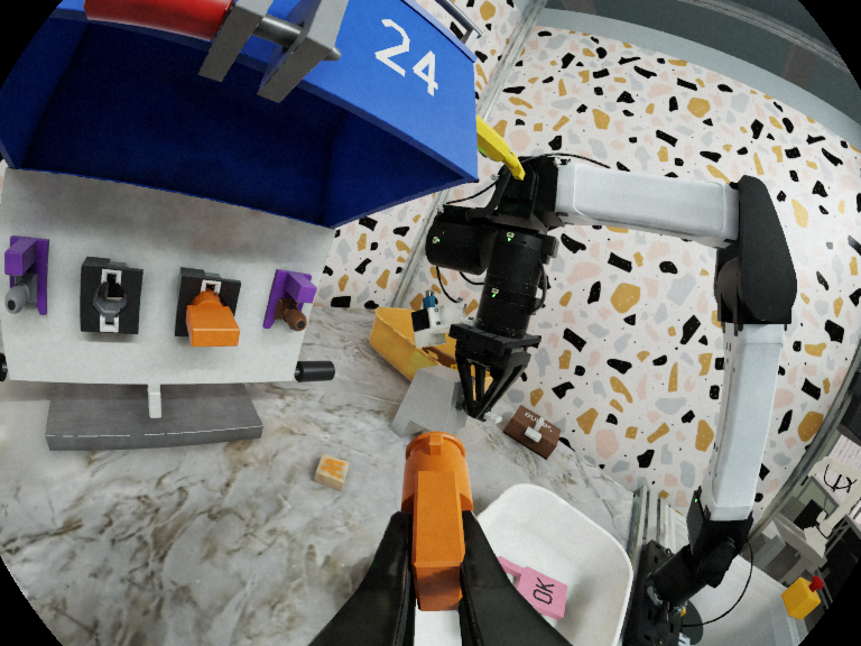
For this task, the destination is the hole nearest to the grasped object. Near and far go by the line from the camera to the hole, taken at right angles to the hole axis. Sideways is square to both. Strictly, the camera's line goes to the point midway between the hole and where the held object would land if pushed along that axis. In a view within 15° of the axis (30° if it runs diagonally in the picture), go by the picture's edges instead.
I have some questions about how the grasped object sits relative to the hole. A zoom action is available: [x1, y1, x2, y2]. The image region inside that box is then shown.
[430, 330, 550, 450]
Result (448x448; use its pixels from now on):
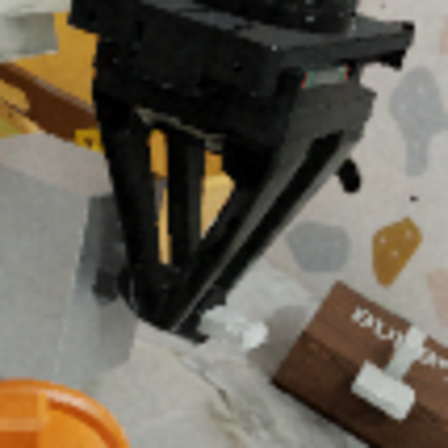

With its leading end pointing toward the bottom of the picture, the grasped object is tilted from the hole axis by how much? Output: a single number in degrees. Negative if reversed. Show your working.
Leading end at (122, 278)
50 mm back along its center line: (259, 340)
If it were straight, that would be at (261, 332)
The difference has a component of 7.6 px toward the bottom of the picture
At about 3.37 px/mm, that's 7.6 / 3.37 = 2.3 mm
Its back end leans asin(2.3 / 50) = 3° that way, so its leading end points toward the top of the picture
So: -3
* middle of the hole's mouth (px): (113, 274)
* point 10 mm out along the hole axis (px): (140, 285)
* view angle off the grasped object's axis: 64°
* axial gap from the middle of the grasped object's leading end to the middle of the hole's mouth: 1.3 mm
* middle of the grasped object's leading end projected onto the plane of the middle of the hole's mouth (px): (119, 276)
